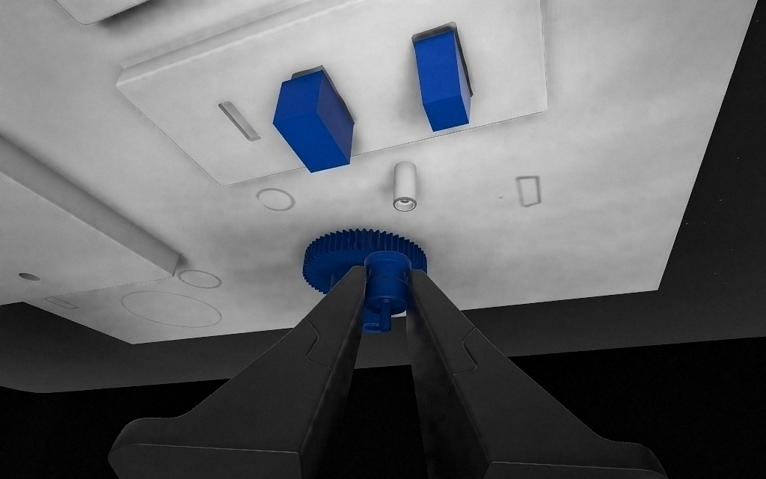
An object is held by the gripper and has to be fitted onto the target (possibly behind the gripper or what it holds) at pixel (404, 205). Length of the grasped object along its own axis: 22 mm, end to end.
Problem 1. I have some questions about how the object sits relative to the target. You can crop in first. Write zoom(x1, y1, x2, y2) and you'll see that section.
zoom(270, 180, 480, 390)
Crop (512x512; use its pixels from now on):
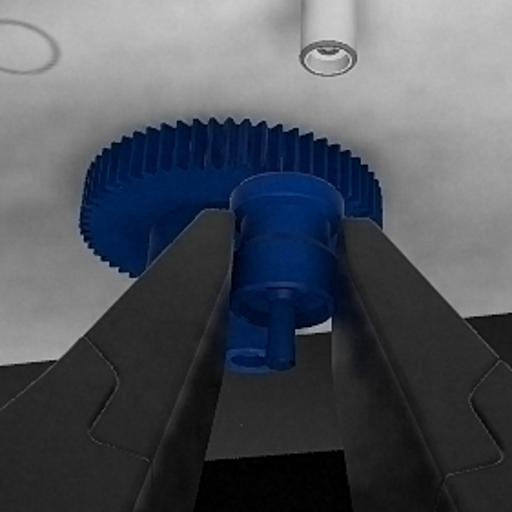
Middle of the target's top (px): (328, 61)
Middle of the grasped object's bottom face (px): (287, 199)
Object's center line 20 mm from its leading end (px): (280, 347)
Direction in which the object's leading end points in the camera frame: [0.04, -0.84, 0.54]
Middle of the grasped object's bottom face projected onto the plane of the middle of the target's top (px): (292, 31)
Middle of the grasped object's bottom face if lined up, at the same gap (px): (325, 224)
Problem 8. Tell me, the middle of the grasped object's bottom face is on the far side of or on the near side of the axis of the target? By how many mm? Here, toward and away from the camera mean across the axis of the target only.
Near side, 6.7 mm
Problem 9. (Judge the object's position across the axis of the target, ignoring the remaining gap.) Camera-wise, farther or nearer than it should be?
Nearer
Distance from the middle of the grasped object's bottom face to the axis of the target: 8.5 mm
